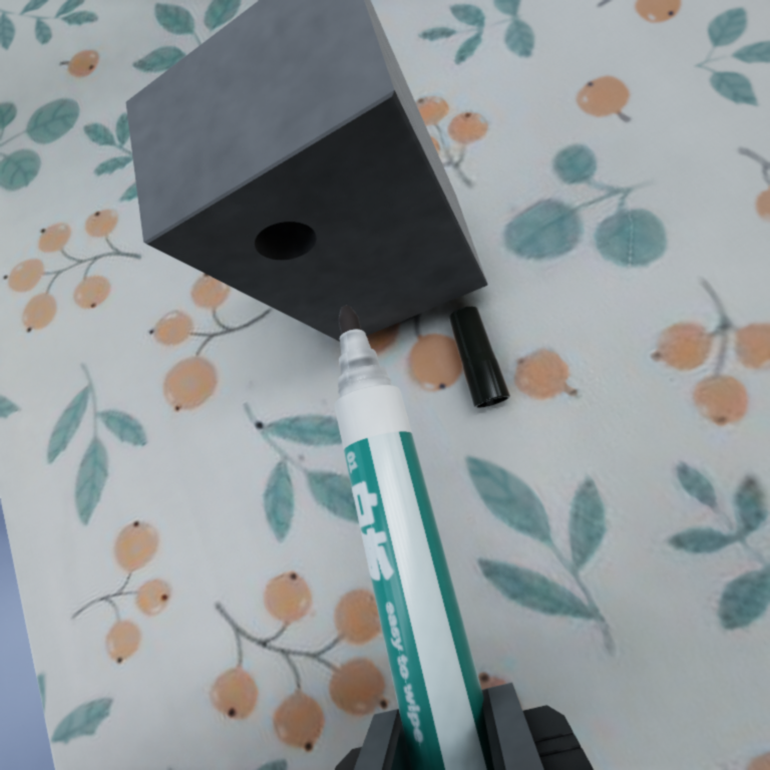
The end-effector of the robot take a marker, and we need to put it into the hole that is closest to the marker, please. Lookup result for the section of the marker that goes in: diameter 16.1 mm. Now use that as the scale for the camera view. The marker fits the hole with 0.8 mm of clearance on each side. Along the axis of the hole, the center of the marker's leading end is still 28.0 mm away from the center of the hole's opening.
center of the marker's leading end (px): (345, 306)
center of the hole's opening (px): (286, 242)
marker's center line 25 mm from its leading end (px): (366, 395)
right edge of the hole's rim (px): (316, 235)
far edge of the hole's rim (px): (291, 259)
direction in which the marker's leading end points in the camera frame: [-0.24, -0.91, 0.33]
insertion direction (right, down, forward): [-0.25, -0.93, 0.26]
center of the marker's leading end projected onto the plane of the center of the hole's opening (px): (322, 217)
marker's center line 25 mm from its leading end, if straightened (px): (368, 397)
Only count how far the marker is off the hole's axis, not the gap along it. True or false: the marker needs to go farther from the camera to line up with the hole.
True
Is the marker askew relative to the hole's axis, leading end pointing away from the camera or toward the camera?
away
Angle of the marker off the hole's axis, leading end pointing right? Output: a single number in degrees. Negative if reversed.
+0.9
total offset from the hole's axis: 13.9 mm
